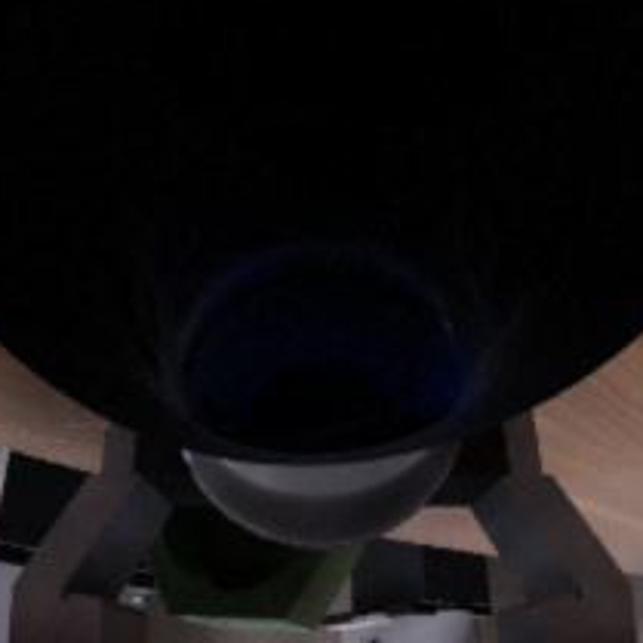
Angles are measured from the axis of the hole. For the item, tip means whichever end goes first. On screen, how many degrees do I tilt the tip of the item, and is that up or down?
13°, down
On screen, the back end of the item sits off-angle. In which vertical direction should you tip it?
Up
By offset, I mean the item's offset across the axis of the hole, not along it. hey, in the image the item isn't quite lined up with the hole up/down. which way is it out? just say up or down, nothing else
up
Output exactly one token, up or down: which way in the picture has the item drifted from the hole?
up
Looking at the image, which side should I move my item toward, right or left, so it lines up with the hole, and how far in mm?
Left, 26.8 mm
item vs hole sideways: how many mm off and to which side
26.8 mm, right
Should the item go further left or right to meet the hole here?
left
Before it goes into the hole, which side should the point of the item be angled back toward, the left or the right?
It should be angled back toward the right.
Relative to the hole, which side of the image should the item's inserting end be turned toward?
Right
